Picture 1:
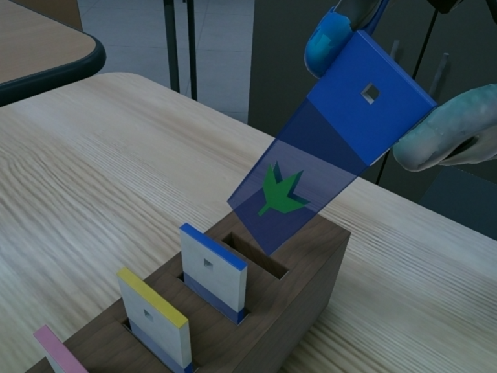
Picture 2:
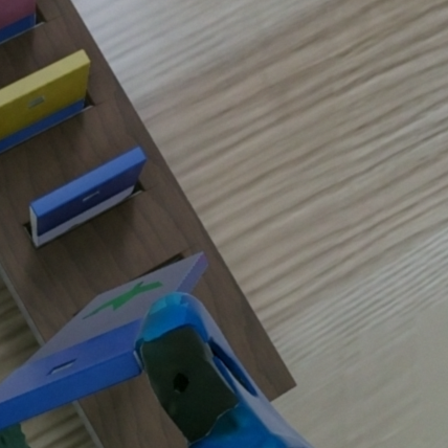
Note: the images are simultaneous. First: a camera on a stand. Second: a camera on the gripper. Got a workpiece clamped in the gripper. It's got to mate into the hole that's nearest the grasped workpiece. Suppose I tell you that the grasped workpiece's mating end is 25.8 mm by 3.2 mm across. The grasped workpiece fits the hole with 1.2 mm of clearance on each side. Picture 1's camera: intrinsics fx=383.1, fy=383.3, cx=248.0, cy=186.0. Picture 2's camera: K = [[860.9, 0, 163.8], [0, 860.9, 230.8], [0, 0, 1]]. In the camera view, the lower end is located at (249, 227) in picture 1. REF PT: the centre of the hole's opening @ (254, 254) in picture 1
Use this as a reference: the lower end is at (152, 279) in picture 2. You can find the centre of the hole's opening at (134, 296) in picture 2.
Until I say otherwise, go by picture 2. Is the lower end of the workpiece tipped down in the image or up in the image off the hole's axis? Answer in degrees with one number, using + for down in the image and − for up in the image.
-19
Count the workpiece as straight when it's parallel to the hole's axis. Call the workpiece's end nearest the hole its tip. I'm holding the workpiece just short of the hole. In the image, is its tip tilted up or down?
Up
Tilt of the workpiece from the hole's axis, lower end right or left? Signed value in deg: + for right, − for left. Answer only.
+17
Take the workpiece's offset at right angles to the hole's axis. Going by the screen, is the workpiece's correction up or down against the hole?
The correction is down on the screen.
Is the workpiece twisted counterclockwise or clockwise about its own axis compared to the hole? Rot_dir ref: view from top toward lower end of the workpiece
Clockwise
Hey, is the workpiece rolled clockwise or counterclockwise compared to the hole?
Clockwise
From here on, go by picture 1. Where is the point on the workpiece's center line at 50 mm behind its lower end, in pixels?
(330, 138)
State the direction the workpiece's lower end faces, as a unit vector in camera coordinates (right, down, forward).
[-0.46, 0.57, 0.68]
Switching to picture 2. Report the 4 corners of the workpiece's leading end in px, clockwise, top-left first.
(97, 295), (203, 250), (209, 264), (103, 308)
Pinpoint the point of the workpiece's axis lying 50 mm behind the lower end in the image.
(96, 343)
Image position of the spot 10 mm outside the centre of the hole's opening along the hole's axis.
(139, 291)
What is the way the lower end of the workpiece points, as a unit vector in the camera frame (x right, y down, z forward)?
[0.17, -0.15, 0.97]
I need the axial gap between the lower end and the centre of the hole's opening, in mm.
13 mm
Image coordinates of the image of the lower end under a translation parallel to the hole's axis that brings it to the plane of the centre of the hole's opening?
(145, 287)
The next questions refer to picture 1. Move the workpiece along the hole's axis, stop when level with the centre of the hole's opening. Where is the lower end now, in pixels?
(247, 251)
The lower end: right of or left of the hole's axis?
Left
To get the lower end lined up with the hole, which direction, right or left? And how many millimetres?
Right, 3 mm
